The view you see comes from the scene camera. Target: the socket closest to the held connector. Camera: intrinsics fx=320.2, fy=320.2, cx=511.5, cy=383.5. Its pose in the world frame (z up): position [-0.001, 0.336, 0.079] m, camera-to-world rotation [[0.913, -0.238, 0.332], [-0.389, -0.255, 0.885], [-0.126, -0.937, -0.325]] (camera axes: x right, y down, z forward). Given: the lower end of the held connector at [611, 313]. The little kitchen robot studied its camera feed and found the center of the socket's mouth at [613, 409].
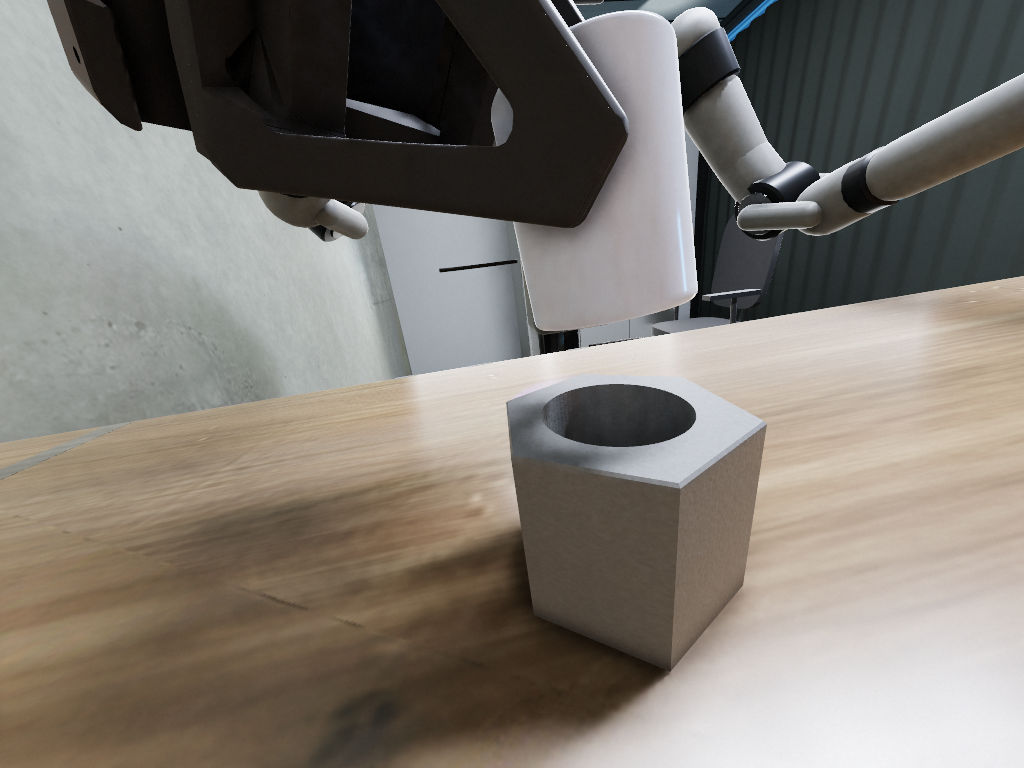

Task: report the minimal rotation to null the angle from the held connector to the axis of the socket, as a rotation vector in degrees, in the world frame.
[6, 4, 0]

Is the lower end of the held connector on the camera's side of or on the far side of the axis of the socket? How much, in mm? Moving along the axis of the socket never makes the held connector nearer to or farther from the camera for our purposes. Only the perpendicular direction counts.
camera's side, 0.2 mm

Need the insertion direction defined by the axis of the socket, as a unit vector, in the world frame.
[0.00, 0.00, -1.00]

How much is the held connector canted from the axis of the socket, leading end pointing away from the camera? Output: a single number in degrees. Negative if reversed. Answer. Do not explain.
-2

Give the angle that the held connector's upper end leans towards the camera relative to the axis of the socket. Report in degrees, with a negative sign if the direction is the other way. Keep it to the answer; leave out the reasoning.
-2

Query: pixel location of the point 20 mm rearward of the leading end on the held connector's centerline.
[595, 216]

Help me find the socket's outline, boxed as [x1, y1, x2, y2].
[541, 384, 696, 447]

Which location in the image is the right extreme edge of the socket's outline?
[694, 409]

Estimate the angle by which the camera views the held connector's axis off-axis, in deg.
84°

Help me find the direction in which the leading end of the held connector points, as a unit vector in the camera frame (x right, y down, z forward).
[0.23, 0.94, 0.25]

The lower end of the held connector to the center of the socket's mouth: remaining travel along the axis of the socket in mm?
23.0 mm

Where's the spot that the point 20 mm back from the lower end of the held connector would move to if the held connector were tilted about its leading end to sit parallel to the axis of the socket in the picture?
[608, 212]

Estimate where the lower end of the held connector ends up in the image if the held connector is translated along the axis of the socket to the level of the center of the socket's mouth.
[613, 409]
